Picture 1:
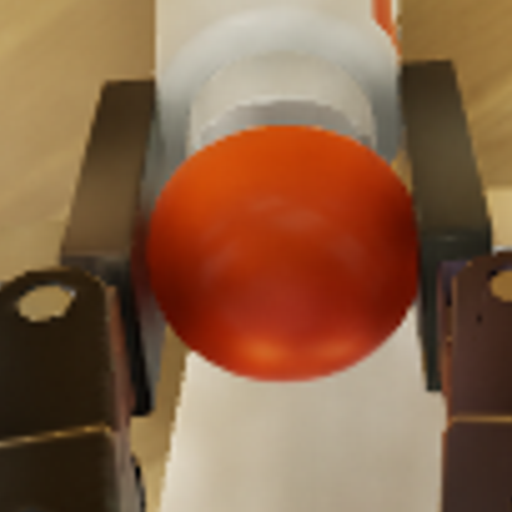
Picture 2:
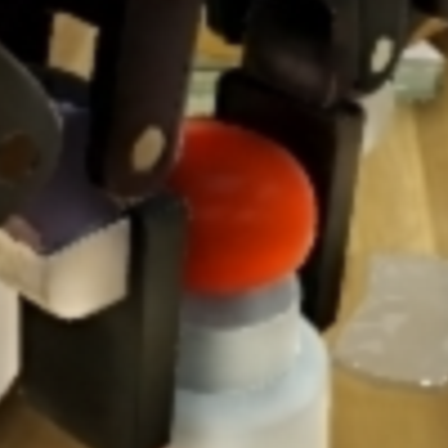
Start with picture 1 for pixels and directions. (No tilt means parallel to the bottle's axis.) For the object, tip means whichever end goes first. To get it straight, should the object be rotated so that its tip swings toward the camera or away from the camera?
Toward the camera
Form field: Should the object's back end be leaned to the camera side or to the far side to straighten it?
The back end should be leaned 4° to the far side.
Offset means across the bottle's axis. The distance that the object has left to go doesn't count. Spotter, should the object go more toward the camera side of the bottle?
Yes
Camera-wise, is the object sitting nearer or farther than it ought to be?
farther
